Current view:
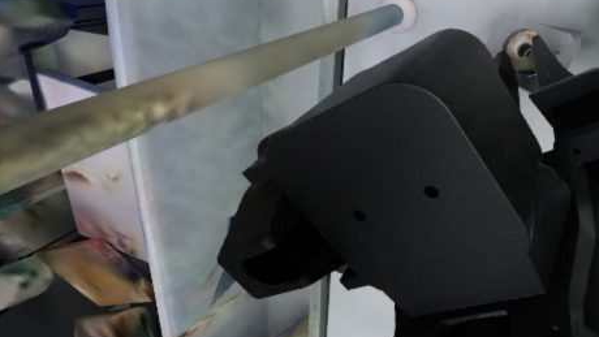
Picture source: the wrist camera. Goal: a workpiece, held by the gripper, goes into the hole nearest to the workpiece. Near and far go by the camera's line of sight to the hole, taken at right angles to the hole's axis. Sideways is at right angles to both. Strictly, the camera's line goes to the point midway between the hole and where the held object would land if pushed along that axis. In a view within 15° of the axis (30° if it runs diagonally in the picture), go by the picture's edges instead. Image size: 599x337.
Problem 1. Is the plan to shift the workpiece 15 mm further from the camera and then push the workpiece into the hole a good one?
No. Swing the workpiece's rear end 4° toward the top of the picture and 6° further from the camera, pivoting on its leading end. Then make that move, and slide it straight in.

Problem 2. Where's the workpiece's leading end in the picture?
(532, 57)

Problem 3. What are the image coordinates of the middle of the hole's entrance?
(519, 46)

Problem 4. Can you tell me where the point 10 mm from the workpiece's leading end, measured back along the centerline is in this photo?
(523, 52)

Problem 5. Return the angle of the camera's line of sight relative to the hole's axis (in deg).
40°

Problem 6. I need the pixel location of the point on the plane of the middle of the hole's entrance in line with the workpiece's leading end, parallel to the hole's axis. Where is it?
(534, 59)

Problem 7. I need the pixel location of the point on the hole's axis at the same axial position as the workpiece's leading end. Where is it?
(516, 44)
